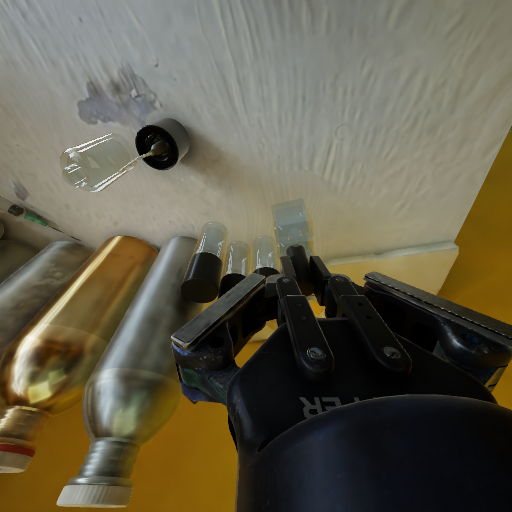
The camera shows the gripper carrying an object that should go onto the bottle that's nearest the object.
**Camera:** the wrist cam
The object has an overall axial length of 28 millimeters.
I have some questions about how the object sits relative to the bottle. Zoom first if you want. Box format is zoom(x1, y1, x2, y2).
zoom(250, 220, 350, 320)
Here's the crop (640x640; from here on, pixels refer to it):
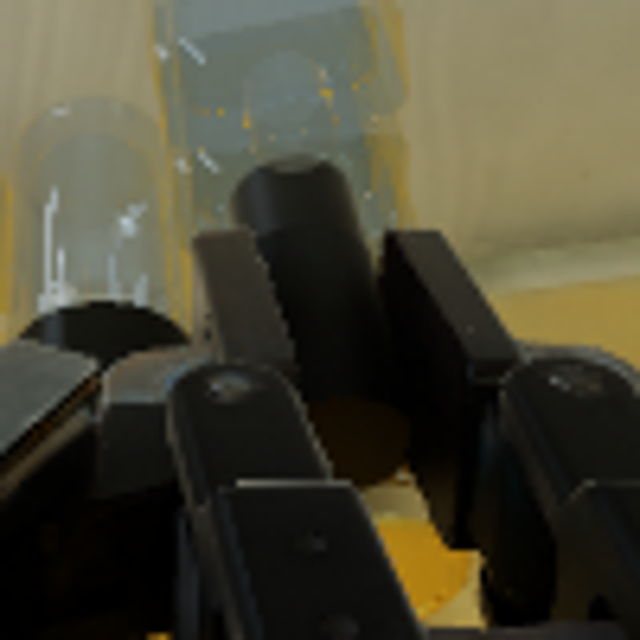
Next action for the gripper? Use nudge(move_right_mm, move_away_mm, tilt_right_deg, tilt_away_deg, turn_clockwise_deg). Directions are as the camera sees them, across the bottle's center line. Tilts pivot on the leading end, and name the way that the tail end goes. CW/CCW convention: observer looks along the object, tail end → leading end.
nudge(3.5, -6.2, 1, -4, 0)
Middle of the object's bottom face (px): x=299, y=278
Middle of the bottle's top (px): x=294, y=136
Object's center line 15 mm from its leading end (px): x=317, y=367
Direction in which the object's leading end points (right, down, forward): [-0.01, -0.69, 0.72]
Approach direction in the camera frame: [0.00, -0.64, 0.77]
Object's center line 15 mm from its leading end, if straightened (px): x=317, y=361
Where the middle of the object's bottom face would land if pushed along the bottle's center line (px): x=277, y=176
